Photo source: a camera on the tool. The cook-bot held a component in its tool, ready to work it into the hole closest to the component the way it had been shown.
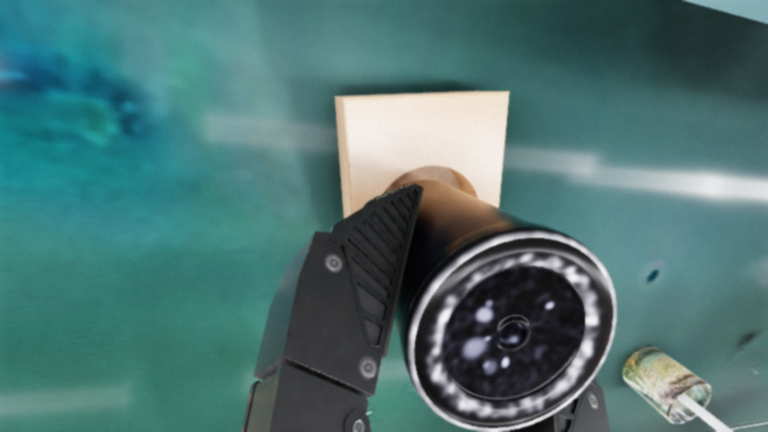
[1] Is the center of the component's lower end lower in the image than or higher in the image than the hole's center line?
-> lower
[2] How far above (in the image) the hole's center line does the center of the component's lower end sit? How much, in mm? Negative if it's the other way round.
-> -6
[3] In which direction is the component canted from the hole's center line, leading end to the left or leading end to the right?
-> right
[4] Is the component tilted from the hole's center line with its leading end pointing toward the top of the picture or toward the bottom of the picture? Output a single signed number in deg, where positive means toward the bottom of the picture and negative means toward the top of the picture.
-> 6
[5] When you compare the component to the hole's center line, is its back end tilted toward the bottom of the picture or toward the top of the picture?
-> up
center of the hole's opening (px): [428, 221]
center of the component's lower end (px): [421, 234]
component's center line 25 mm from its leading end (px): [435, 250]
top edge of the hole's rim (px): [430, 165]
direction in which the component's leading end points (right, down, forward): [-0.17, -0.24, 0.95]
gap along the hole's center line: 5 mm
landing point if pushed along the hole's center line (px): [418, 231]
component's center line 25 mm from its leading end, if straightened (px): [439, 254]
